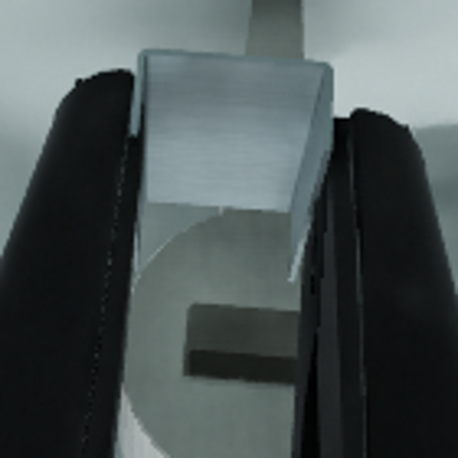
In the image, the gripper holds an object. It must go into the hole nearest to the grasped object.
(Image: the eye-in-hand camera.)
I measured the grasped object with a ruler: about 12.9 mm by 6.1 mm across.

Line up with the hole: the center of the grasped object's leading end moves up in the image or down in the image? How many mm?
down, 2.4 mm
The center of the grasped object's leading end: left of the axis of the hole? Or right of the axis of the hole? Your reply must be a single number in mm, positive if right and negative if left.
-5.3
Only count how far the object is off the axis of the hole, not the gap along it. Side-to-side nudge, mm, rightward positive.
5.3 mm
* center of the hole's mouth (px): [258, 344]
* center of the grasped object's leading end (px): [215, 237]
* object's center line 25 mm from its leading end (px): [230, 122]
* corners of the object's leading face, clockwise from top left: [138, 194], [297, 206], [294, 282], [131, 269]
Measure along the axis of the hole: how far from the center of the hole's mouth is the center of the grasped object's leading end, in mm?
Unclear from nearly end-on: about 19 to 36 mm. A look from the side would settle it.
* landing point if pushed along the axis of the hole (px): [201, 317]
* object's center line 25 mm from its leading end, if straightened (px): [235, 124]
